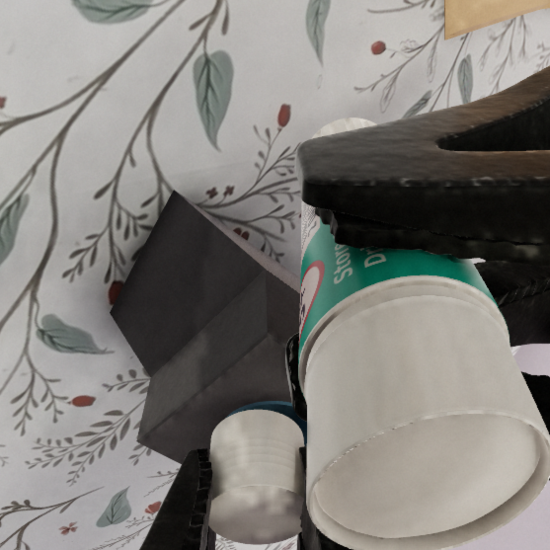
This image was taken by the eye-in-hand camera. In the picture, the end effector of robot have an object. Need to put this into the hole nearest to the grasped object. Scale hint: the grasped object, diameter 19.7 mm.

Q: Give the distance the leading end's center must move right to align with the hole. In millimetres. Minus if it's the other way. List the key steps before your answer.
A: Leading end at (257, 442), hole at (271, 434)
Gap along the axis ≈ 11.4 mm
Pushed straight in, it lands at (257, 403)
Its miss has a component of 13.7 px left
Scale that way ≈ 4.21 px/mm
Offset = 13.7 / 4.21 = 3.3 mm
Answer: 3.3

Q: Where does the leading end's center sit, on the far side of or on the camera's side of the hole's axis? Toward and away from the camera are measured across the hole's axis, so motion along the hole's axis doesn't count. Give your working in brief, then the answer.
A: Leading end at (257, 442), hole at (271, 434)
Gap along the axis ≈ 11.4 mm
Pushed straight in, it lands at (257, 403)
Its miss has a component of 31.3 px towards the camera
Scale that way ≈ 2.61 px/mm
Offset = 31.3 / 2.61 = 12.0 mm
Answer: Camera's side

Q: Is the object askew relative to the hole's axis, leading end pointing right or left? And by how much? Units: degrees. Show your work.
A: Leading end at (257, 442)
20 mm back along its center line: (258, 516)
If it were straight, that would be at (257, 523)
The difference has a component of 1.5 px right
At about 5.4 px/mm, that's 1.5 / 5.4 = 0.3 mm
Its back end leans asin(0.3 / 20) = 1° that way, so its leading end points left
Answer: Left, 1°

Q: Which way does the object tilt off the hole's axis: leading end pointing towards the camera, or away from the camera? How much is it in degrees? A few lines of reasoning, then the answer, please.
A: Leading end at (257, 442)
20 mm back along its center line: (258, 516)
If it were straight, that would be at (257, 523)
The difference has a component of 6.4 px towards the camera
At about 2.4 px/mm, that's 6.4 / 2.4 = 2.7 mm
Its back end leans asin(2.7 / 20) = 8° that way, so its leading end points away from the camera
Answer: Away, 8°

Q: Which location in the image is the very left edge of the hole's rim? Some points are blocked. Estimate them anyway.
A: (223, 435)

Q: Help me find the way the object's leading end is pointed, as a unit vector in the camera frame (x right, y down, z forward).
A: [0.00, -0.35, 0.94]

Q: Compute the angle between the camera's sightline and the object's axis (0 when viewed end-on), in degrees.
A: 45°
